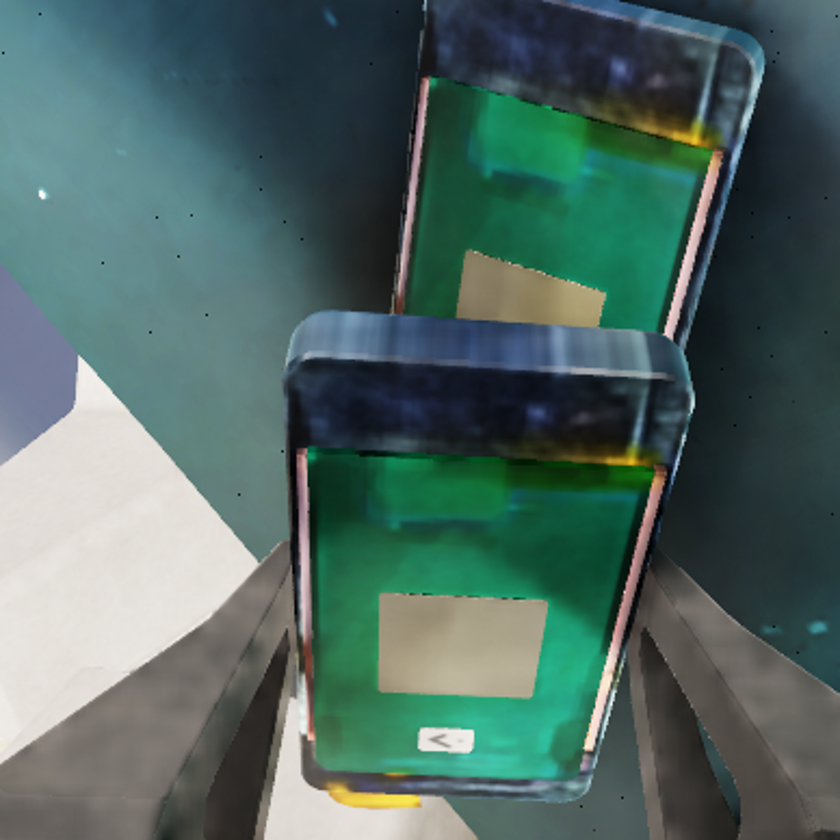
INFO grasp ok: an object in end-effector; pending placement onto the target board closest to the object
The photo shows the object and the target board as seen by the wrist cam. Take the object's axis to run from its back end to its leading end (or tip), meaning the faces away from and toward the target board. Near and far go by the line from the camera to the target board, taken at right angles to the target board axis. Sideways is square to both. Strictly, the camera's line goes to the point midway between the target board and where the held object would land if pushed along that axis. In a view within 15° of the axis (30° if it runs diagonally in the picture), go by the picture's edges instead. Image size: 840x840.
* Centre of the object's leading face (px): (465, 565)
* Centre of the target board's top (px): (527, 328)
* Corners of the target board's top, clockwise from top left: (419, 72), (724, 152), (618, 546), (380, 460)
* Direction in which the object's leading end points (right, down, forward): [0.00, -0.62, 0.79]
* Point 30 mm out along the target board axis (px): (466, 414)
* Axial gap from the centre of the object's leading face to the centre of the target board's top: 31.8 mm
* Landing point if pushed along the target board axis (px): (526, 461)
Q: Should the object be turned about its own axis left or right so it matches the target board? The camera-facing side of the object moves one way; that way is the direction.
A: Right
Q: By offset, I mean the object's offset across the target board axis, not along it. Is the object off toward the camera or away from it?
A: away
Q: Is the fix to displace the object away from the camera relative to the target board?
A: No
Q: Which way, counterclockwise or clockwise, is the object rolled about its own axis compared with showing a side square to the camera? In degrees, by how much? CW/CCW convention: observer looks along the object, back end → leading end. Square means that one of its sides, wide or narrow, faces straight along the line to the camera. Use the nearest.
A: Clockwise, 3°
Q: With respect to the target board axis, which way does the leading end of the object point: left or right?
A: Left
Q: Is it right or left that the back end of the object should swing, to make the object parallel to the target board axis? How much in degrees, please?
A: Left, 23°
